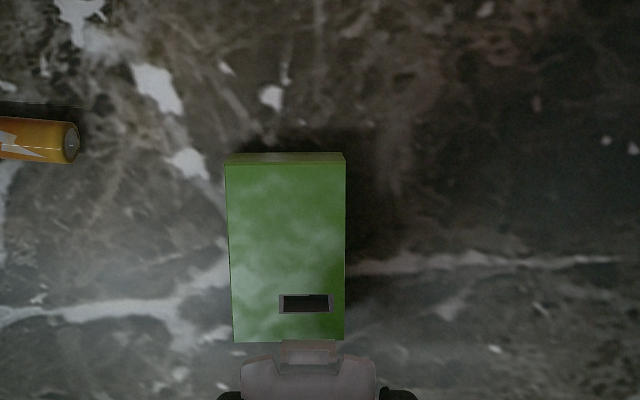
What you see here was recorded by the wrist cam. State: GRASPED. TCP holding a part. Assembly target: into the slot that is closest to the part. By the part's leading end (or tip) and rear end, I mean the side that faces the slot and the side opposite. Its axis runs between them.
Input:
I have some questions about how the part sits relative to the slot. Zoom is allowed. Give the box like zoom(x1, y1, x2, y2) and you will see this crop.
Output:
zoom(220, 220, 400, 400)
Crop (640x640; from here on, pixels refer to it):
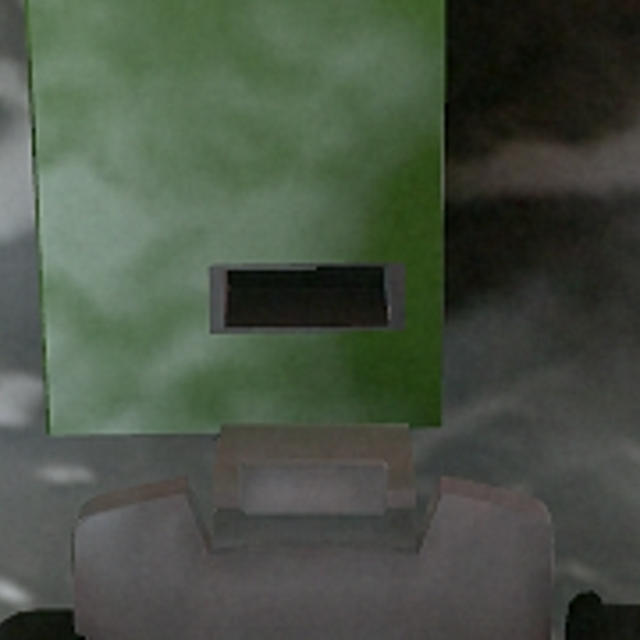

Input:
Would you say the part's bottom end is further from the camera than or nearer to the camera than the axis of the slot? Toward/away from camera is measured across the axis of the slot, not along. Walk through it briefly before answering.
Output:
Leading end at [314, 432], slot at [306, 298]
Gap along the axis ≈ 23.0 mm
Pushed straight in, it lands at [312, 260]
Its miss has a component of 37.9 px nearer to the camera
Scale that way ≈ 13.39 px/mm
Offset = 37.9 / 13.39 = 2.8 mm
So: nearer

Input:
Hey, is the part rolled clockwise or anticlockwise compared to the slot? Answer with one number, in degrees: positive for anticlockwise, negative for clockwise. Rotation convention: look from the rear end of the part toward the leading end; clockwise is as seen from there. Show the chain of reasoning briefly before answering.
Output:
Across its leading end, its midline runs from [221, 432] to [408, 432]
Matched to the slot, that would run from [221, 433] to [408, 431]
So it's rolled about 1° clockwise
So: -1

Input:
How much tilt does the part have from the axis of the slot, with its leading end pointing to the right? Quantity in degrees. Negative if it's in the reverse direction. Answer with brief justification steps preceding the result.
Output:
Leading end at [314, 432]
10 mm back along its center line: [313, 531]
If it were straight, that would be at [316, 534]
The difference has a component of 3.0 px to the left
At about 19.67 px/mm, that's 3.0 / 19.67 = 0.2 mm
Its rear end leans asin(0.2 / 10) = 1° that way, so its leading end points to the right
So: +1
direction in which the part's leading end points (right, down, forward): [-0.02, -0.23, 0.97]
